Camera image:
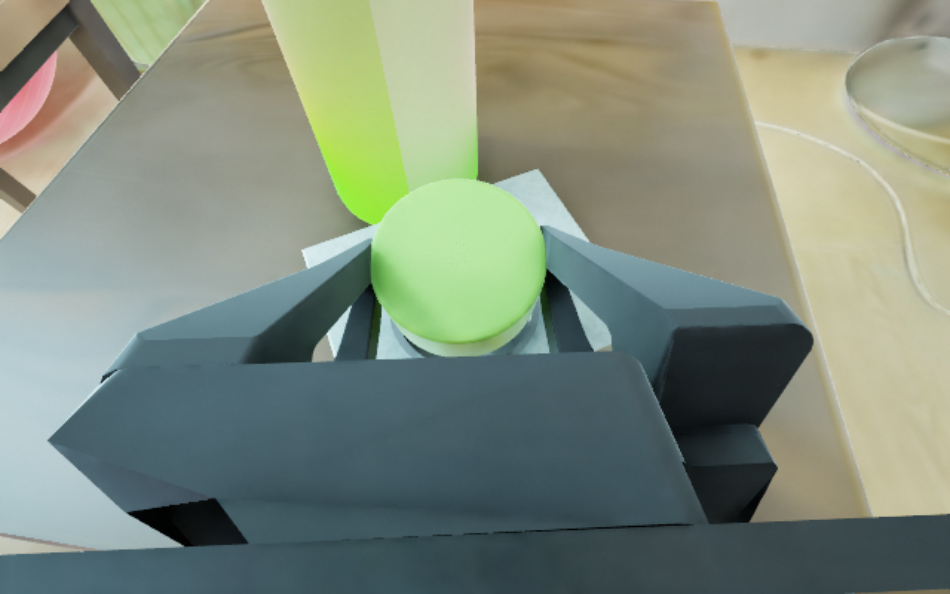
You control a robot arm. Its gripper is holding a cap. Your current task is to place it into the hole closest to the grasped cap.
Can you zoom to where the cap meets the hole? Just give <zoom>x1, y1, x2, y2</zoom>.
<zoom>290, 130, 630, 470</zoom>
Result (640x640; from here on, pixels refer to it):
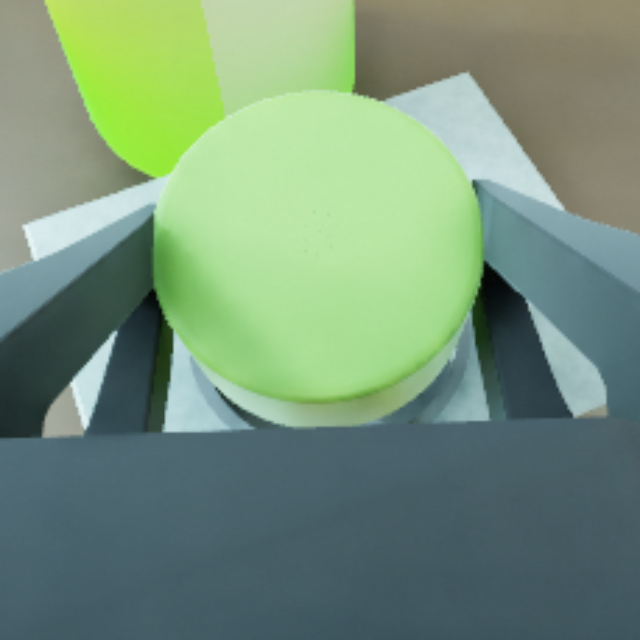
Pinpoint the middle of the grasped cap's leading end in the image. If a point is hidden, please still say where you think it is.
(323, 287)
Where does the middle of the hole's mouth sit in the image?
(329, 327)
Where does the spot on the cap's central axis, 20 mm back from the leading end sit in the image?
(317, 239)
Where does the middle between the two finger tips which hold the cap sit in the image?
(318, 227)
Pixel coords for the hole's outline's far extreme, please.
(320, 223)
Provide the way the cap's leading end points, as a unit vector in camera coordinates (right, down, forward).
[0.01, 0.31, 0.95]
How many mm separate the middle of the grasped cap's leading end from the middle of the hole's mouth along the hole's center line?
22 mm
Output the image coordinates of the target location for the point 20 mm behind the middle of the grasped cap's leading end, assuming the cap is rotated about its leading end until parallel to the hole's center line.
(316, 216)
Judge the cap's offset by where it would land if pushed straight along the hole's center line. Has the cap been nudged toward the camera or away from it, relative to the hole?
Toward it
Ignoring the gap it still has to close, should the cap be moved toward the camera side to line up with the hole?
No
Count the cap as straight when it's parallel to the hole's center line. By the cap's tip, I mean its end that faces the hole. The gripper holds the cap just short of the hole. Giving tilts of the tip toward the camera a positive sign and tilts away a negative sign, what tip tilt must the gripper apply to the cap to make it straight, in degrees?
+11°
